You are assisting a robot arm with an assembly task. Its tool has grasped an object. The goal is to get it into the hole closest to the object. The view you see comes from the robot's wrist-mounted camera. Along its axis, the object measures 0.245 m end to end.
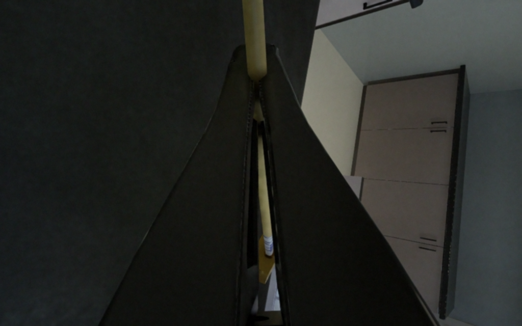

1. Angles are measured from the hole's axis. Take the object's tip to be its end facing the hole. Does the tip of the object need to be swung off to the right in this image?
No.
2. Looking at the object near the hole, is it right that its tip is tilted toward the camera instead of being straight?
No
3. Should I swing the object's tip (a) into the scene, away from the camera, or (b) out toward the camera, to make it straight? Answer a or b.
b
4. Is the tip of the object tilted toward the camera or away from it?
away
